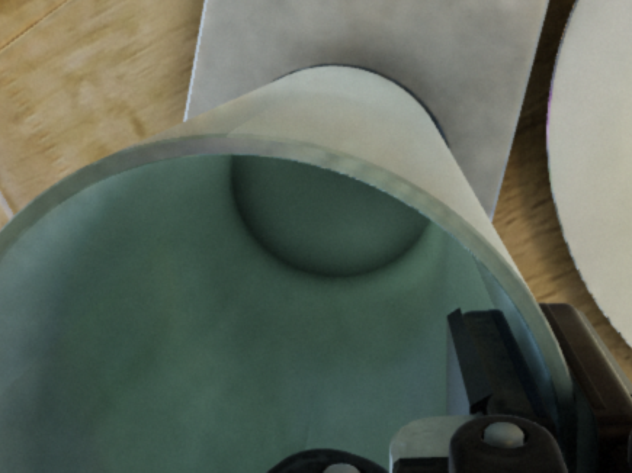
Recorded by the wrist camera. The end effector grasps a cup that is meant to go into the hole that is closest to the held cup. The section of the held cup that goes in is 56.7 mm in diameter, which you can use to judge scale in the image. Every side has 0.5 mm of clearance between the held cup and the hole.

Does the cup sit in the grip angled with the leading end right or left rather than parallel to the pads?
Right
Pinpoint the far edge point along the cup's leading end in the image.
(301, 273)
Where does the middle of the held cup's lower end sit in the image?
(335, 175)
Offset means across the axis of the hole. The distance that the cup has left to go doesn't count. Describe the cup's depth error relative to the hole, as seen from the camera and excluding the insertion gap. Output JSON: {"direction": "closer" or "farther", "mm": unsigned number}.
{"direction": "closer", "mm": 2.6}
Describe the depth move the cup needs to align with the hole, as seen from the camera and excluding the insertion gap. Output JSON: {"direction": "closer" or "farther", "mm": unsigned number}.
{"direction": "farther", "mm": 2.6}
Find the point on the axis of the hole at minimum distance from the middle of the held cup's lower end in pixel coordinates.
(333, 185)
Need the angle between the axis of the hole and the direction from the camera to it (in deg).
18
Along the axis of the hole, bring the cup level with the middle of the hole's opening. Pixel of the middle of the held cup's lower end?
(337, 167)
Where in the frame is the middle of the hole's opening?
(336, 177)
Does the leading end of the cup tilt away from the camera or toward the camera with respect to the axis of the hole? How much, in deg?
0 deg
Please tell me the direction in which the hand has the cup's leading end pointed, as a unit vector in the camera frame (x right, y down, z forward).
[0.15, -0.25, 0.96]
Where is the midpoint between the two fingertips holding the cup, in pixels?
(513, 365)
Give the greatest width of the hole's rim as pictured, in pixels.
233
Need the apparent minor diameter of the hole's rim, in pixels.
220
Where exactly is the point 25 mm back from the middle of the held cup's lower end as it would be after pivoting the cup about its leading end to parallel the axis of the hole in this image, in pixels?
(324, 207)
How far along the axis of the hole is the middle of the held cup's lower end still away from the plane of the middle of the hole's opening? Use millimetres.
6.6 mm
